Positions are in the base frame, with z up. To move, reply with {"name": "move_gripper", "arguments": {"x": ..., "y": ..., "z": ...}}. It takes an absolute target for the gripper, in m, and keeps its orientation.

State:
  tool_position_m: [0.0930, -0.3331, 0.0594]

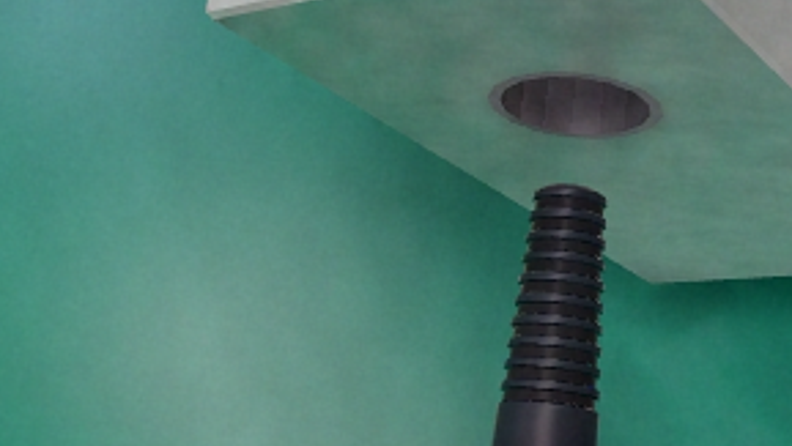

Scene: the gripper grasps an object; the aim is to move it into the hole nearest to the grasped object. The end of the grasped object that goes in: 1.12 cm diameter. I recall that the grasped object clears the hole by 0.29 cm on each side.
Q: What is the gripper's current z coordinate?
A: 0.0594
